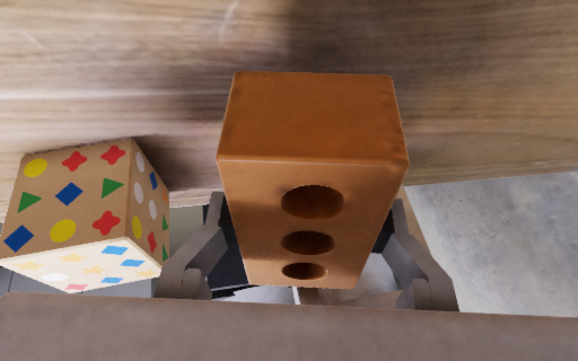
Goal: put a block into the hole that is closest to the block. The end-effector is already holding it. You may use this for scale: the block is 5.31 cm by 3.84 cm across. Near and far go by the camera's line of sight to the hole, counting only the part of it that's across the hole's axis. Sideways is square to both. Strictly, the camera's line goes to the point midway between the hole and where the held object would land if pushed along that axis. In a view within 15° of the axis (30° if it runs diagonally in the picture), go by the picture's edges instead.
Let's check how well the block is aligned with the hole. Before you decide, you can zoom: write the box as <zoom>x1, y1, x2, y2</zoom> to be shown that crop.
<zoom>170, 0, 530, 360</zoom>
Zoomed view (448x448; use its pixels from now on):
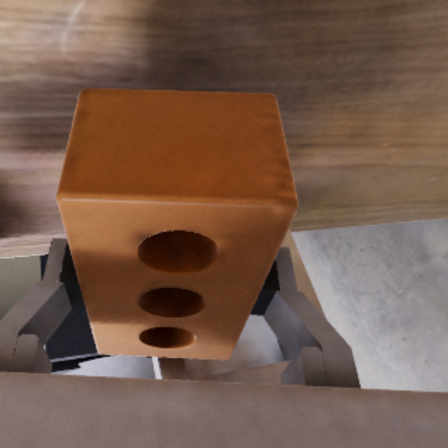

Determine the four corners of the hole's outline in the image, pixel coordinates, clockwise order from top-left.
(168, 290), (281, 270), (313, 355), (188, 379)

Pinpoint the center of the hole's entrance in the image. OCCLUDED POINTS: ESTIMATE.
(238, 321)

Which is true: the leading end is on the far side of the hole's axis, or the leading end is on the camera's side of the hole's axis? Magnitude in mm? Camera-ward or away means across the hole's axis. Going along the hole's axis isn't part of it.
Camera's side, 13.1 mm

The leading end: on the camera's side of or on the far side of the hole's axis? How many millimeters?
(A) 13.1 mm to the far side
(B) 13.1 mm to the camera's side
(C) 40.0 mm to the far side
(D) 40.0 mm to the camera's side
B

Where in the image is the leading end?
(164, 313)

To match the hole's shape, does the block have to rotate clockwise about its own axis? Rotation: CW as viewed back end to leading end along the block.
No

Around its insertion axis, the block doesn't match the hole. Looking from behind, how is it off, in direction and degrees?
Clockwise by 13°

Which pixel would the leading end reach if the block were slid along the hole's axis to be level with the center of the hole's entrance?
(163, 324)

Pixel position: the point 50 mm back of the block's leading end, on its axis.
(169, 249)

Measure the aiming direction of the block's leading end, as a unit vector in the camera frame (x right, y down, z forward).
[0.00, 0.59, 0.81]

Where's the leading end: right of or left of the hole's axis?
Left

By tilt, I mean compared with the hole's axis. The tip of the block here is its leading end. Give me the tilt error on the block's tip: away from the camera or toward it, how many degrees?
Toward the camera, 5°

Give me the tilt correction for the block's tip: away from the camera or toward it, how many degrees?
Away from the camera, 5°
